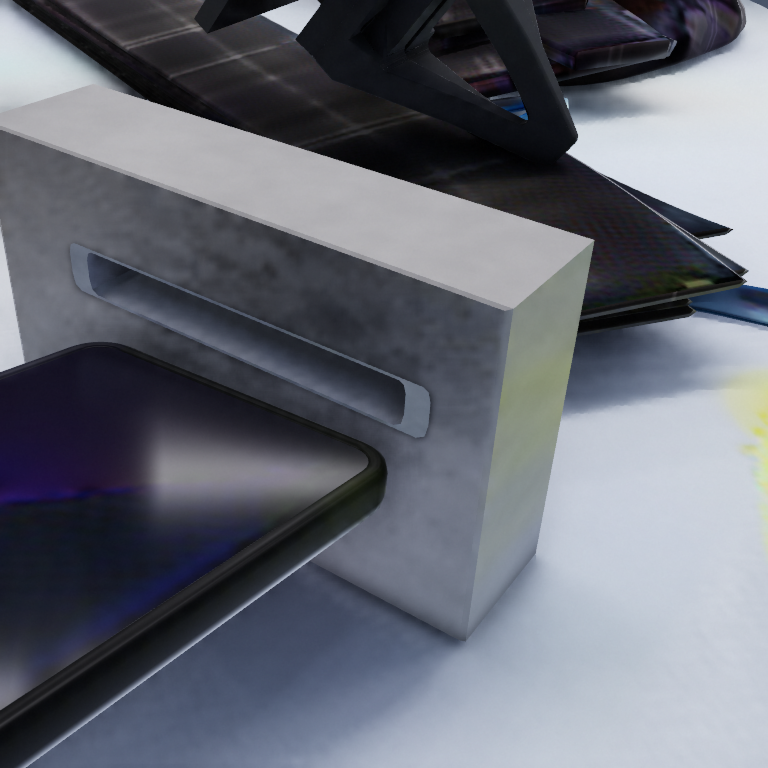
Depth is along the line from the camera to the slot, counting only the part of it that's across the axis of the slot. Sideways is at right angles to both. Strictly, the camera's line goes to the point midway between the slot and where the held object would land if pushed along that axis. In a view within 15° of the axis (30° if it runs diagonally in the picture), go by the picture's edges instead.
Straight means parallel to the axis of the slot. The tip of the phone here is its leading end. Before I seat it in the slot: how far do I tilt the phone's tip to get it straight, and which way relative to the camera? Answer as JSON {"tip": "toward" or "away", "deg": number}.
{"tip": "toward", "deg": 5}
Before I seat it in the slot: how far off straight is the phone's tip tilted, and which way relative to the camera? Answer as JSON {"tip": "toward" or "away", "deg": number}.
{"tip": "away", "deg": 5}
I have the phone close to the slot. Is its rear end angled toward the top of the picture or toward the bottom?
Top
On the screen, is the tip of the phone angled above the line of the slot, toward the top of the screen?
No
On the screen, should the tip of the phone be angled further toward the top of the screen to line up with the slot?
Yes
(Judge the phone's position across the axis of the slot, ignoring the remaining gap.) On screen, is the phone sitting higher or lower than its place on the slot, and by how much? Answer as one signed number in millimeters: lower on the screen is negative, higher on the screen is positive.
-12.9 mm
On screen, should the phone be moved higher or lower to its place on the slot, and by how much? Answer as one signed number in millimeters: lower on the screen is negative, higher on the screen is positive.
+12.9 mm
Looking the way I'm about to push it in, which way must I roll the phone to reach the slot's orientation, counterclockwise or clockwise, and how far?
Clockwise, 3°.
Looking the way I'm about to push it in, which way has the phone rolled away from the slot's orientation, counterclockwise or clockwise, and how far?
Counterclockwise, 3°.
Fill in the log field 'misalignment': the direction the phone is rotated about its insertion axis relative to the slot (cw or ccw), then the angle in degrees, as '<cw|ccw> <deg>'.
ccw 3
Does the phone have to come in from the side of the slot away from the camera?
Yes
